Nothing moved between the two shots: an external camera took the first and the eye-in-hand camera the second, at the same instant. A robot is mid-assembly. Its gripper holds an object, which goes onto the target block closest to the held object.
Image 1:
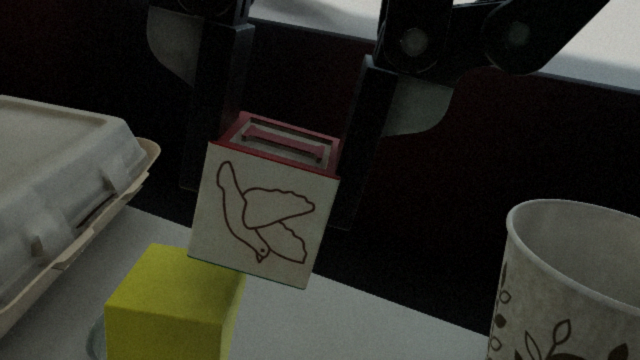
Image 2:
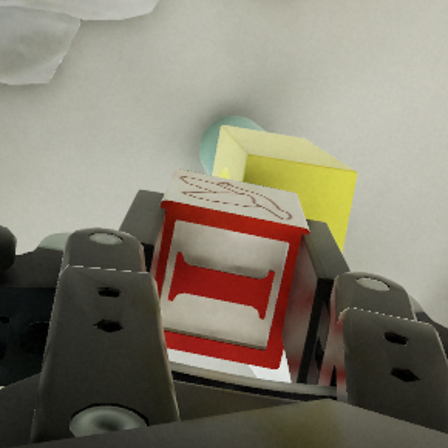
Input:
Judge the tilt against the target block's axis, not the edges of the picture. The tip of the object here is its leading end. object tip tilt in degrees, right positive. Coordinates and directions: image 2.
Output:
8

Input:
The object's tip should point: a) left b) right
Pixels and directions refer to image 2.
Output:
a

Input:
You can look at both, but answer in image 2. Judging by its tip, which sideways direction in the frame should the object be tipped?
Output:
Left

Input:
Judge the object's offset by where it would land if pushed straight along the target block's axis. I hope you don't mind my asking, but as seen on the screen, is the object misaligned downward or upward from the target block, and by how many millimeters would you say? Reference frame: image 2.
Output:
Downward, 1.7 mm

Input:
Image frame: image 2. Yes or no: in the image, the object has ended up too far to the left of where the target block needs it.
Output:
Yes
